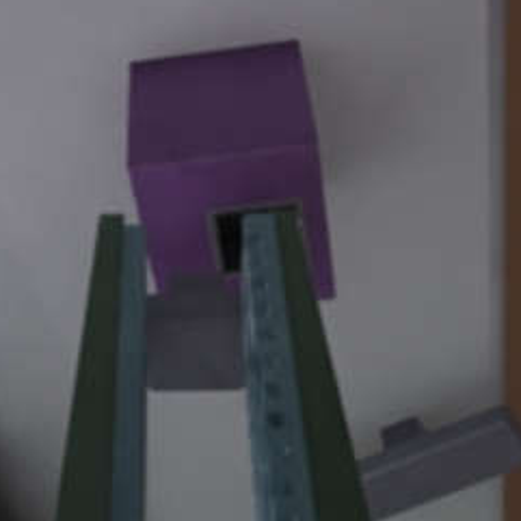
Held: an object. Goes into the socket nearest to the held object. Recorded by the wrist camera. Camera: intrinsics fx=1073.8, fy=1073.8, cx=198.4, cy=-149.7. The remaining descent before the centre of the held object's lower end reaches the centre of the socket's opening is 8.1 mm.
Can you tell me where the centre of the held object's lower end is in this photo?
(195, 292)

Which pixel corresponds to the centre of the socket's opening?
(259, 239)

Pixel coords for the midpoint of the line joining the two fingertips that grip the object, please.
(197, 282)

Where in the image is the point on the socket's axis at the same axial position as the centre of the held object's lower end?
(264, 280)

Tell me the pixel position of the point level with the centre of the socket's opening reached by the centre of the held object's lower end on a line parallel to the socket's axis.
(193, 251)

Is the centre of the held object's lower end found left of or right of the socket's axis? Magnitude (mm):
11 mm left

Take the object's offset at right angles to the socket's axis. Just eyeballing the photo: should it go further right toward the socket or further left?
It should go further right.

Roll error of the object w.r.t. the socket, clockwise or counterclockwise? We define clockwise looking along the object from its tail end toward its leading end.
Clockwise

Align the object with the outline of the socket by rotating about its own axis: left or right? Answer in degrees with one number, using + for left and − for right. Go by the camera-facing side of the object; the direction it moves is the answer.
+9

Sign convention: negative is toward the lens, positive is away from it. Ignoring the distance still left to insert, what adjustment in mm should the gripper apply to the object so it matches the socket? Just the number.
-1

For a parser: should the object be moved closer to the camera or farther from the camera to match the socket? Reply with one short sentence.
It should be moved closer to the camera.

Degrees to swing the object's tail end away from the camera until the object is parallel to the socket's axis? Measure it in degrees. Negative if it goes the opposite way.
+2
